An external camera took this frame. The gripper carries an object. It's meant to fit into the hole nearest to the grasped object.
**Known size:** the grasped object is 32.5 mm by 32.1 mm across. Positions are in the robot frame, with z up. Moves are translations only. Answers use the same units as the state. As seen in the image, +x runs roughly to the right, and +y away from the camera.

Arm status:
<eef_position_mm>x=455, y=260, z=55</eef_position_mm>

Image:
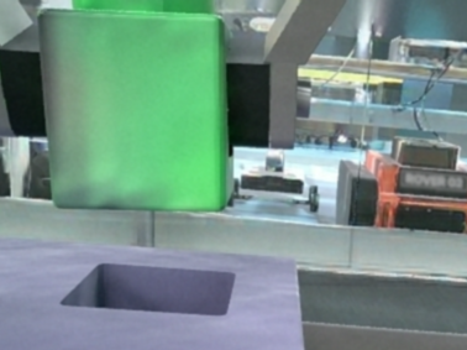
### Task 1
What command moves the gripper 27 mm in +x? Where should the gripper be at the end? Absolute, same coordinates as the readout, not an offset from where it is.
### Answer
x=482, y=260, z=55

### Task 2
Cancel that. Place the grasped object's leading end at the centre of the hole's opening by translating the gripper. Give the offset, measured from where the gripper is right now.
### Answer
x=0, y=4, z=-20
